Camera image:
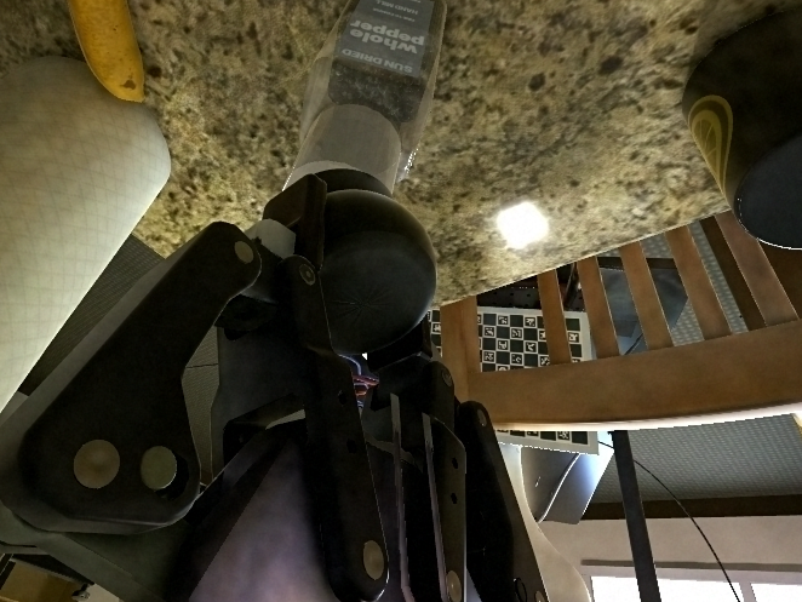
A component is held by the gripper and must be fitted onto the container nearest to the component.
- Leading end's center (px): (335, 228)
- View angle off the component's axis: 33 deg
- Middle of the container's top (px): (334, 205)
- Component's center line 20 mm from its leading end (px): (347, 259)
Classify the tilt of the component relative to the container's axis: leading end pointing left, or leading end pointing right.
Left
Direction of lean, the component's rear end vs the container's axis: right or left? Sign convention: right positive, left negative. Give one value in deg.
+20
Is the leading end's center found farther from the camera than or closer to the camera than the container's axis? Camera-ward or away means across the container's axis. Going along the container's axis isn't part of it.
Closer
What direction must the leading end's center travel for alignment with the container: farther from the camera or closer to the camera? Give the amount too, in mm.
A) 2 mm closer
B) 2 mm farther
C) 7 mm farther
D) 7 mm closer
B
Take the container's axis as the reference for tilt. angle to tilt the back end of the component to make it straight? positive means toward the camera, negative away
-18°
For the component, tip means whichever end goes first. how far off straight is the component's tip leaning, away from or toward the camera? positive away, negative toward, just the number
+18°
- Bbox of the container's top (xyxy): [281, 160, 388, 244]
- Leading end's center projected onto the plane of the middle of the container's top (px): (343, 204)
